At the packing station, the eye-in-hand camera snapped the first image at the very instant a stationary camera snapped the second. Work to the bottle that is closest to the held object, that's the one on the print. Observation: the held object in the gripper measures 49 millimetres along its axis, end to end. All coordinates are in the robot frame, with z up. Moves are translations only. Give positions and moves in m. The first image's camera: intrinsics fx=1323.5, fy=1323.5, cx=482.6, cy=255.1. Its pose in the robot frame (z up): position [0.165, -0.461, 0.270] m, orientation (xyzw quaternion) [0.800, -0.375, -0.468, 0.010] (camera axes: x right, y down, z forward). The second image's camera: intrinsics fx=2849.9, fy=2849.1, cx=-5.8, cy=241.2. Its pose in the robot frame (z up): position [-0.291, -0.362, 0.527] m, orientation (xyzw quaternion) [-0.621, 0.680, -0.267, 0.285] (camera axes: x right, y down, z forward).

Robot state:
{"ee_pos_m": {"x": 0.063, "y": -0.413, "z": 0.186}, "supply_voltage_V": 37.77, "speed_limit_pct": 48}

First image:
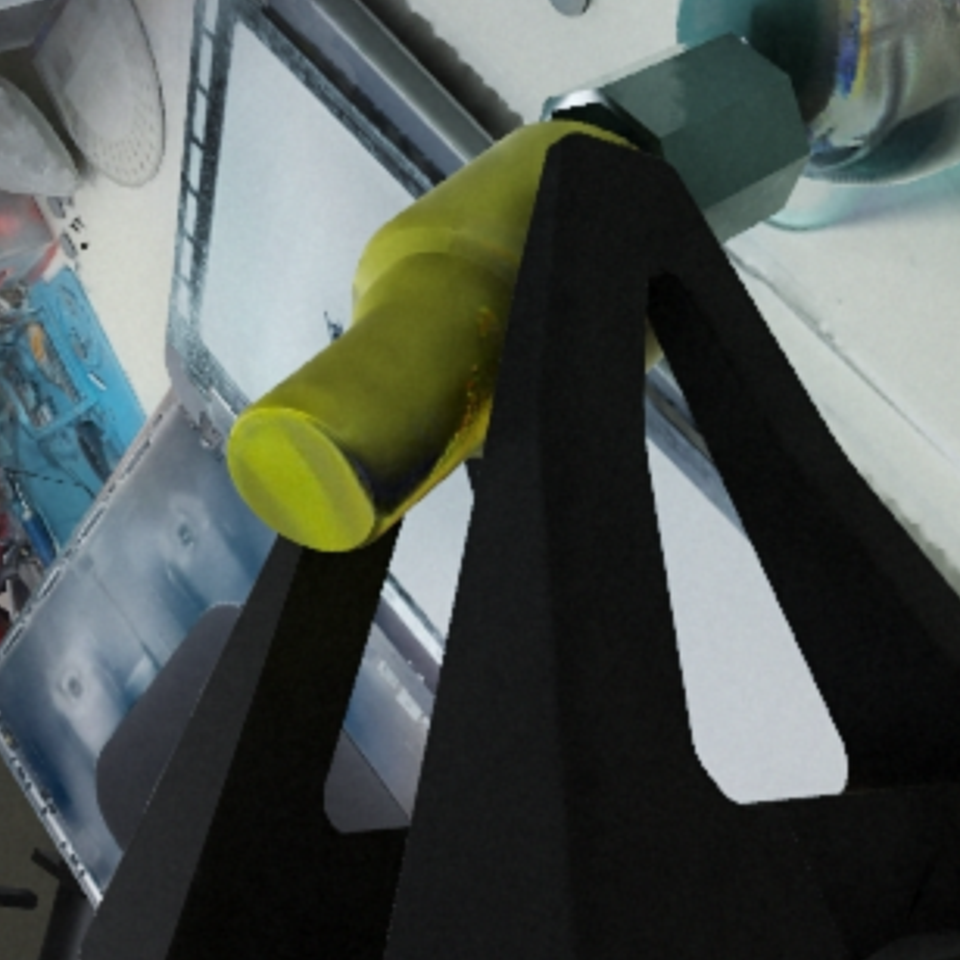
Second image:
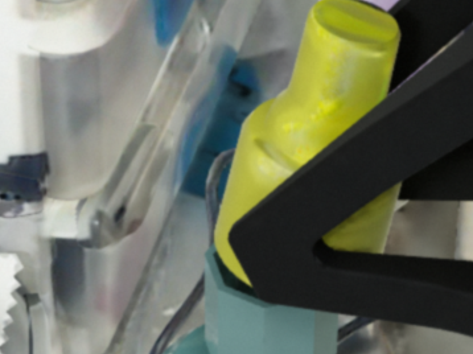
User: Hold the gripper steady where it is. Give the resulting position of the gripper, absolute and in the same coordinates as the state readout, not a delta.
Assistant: {"x": 0.063, "y": -0.413, "z": 0.186}

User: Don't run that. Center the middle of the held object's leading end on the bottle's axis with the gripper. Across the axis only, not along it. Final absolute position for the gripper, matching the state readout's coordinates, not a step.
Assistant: {"x": 0.066, "y": -0.409, "z": 0.186}
